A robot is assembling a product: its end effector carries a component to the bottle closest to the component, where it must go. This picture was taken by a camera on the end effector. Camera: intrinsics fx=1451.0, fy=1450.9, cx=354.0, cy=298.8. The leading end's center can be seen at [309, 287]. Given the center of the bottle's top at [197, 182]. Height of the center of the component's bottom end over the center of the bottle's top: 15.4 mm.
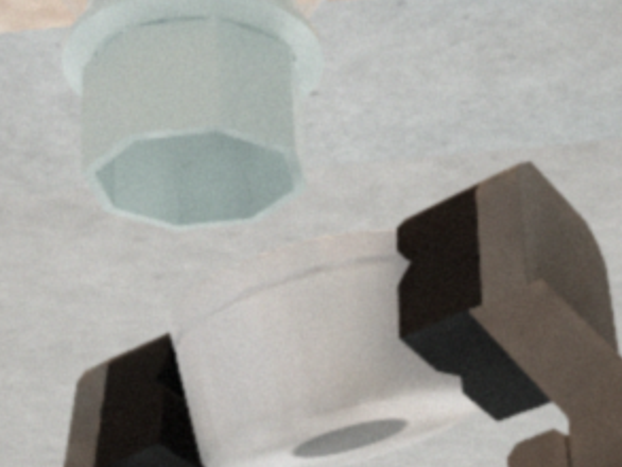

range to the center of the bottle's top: 16.9 cm
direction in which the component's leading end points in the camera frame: [-0.26, -0.92, 0.29]
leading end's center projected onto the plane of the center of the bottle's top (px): [302, 163]
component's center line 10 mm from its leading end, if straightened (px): [313, 373]
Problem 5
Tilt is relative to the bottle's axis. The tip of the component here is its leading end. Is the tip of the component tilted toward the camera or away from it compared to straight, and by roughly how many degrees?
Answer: Toward the camera, 5.3°
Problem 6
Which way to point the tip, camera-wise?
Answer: Away from the camera.
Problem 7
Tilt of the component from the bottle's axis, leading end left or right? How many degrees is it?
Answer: left, 11.7°
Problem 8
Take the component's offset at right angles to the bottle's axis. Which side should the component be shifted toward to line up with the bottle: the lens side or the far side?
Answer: the far side
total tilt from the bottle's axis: 12.8°
